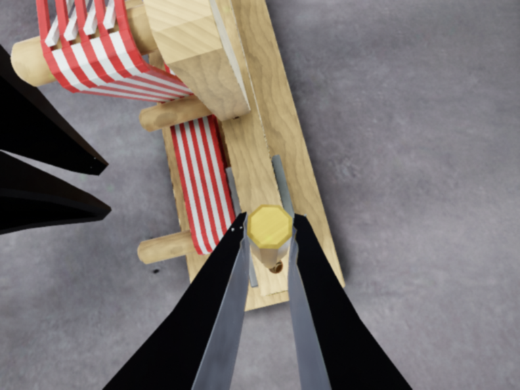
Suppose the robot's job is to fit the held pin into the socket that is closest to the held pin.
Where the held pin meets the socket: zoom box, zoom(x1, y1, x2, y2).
zoom(220, 200, 320, 300)
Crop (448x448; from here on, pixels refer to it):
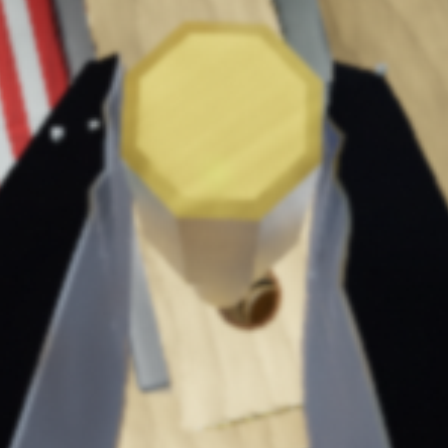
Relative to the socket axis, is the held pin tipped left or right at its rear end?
right
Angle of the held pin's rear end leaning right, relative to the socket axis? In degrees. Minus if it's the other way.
5
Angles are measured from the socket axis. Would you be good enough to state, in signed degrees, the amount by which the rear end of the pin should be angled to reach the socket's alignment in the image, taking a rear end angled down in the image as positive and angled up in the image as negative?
+3°
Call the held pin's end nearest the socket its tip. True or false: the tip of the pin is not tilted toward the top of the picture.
True
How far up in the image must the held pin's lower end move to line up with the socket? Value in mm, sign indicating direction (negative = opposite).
0.3
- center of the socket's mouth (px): (248, 294)
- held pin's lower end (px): (222, 278)
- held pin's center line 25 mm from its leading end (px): (222, 241)
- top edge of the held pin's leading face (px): (222, 247)
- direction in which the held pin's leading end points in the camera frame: [0.02, 0.28, 0.96]
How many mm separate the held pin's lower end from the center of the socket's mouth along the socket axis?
Unclear from nearly end-on: probably 18 to 40 mm. A look from the side would settle it.
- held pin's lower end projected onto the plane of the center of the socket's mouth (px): (248, 297)
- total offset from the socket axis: 0.3 mm
